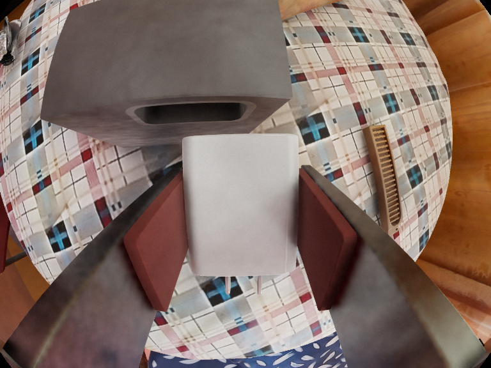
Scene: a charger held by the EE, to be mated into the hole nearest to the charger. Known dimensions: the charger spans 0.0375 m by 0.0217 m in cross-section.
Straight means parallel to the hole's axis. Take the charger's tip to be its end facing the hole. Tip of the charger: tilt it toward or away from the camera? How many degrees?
Away, 2°
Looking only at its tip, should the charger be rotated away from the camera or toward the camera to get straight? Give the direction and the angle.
Away from the camera, 2°
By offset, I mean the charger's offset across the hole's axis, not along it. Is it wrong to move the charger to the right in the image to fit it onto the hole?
Yes
